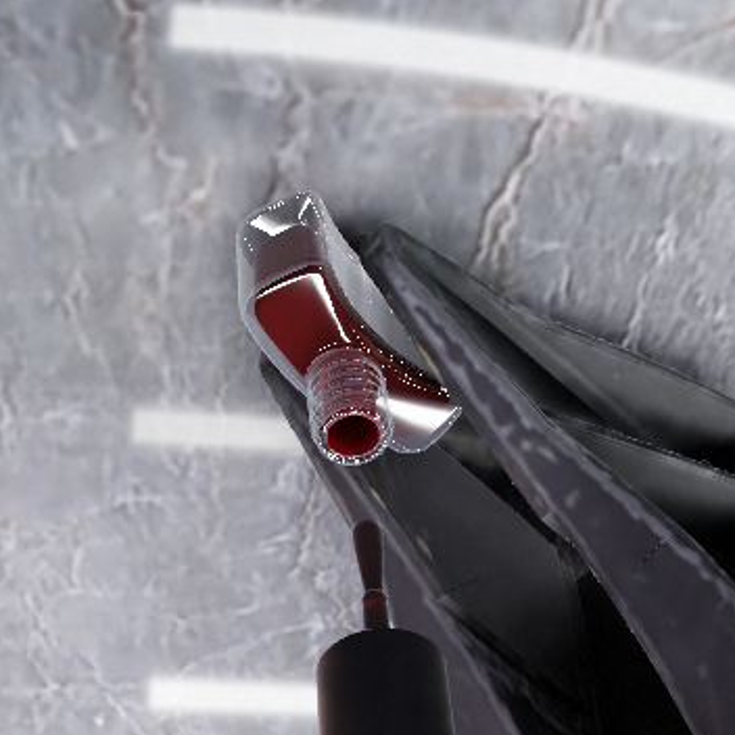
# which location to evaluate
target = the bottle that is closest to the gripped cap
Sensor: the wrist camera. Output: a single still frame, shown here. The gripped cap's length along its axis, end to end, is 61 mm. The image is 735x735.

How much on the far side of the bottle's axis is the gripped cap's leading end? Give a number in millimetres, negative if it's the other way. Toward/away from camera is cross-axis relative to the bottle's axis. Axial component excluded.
-3.4
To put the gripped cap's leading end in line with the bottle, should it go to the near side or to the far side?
Far side
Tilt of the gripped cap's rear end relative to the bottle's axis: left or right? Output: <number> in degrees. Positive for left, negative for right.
0.7
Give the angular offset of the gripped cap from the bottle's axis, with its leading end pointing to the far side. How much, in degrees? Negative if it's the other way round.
0.8
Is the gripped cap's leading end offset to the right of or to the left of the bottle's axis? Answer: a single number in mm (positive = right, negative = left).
0.5
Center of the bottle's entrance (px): [353, 436]
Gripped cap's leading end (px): [366, 526]
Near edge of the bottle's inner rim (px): [351, 416]
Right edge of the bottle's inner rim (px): [379, 433]
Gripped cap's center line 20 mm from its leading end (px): [376, 640]
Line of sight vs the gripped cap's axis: 42.3°
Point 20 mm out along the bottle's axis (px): [363, 531]
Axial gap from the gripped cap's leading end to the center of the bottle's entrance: 22.8 mm
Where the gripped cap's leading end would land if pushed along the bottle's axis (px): [354, 417]
